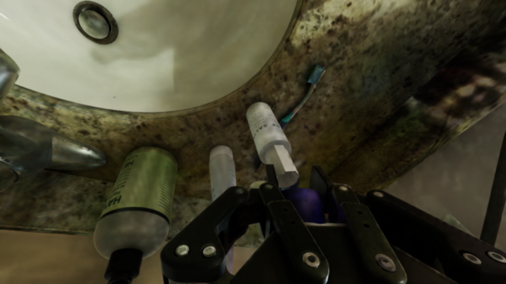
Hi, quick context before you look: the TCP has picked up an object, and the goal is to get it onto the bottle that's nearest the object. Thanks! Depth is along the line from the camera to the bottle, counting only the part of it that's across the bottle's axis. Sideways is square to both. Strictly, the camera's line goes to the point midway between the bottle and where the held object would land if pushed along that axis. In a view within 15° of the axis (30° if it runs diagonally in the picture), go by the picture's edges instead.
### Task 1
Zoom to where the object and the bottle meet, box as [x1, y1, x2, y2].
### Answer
[220, 120, 340, 240]
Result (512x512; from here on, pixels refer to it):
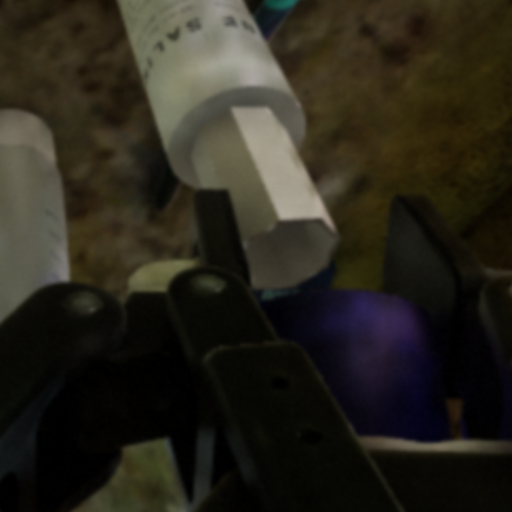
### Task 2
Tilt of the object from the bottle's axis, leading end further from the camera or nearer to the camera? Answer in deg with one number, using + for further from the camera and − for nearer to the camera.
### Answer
-8.9
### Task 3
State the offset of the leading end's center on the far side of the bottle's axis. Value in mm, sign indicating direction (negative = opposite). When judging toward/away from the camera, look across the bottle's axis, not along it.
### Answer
-12.4
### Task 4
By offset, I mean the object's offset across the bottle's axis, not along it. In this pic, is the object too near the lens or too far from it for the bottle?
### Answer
Too near
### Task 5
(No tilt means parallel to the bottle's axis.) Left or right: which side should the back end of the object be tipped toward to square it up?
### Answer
Right
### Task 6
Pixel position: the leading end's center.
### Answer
[328, 328]
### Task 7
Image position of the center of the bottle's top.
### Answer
[286, 255]
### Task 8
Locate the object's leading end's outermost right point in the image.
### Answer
[432, 319]
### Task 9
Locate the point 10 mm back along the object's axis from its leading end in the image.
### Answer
[334, 385]
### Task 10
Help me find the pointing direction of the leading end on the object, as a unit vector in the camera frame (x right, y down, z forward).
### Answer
[0.03, -0.80, 0.60]
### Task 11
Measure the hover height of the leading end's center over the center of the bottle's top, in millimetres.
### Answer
26.7 mm
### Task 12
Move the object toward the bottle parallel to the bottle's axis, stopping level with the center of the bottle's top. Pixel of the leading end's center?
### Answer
[279, 218]
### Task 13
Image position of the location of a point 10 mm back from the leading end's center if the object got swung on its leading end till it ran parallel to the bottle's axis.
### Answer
[350, 378]
